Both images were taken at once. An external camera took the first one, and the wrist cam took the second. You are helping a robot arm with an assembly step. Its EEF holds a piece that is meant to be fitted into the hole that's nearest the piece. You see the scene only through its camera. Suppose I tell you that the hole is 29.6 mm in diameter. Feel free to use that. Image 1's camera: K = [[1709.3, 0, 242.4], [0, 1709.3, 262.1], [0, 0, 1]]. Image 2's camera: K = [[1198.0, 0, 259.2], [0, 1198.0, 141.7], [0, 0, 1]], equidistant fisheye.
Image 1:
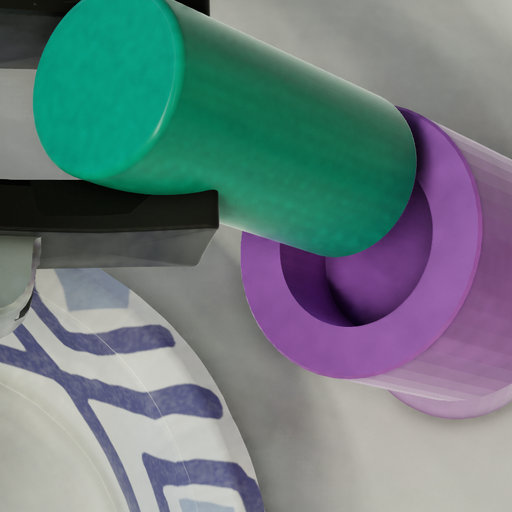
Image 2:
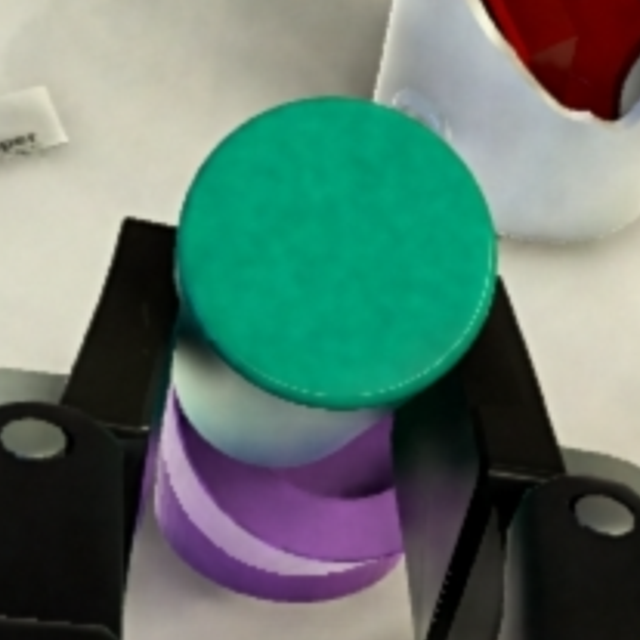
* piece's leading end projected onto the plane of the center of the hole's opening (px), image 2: (273, 369)
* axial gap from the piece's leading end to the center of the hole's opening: 4 mm
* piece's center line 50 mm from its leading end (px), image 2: (325, 275)
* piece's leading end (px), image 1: (346, 175)
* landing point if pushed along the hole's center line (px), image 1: (357, 179)
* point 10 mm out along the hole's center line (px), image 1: (322, 228)

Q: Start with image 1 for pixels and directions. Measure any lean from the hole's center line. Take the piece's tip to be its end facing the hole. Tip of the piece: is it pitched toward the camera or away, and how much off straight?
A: Toward, 3.8°
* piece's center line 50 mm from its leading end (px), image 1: (151, 98)
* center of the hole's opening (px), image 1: (354, 239)
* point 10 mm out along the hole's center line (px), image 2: (358, 377)
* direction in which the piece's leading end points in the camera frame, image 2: [-0.08, 0.35, 0.94]
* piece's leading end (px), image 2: (277, 364)
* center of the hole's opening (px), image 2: (344, 393)

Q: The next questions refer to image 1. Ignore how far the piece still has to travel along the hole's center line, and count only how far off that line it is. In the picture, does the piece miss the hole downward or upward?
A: It misses upward in the picture.

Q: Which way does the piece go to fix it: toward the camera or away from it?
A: Toward the camera, 3 mm.
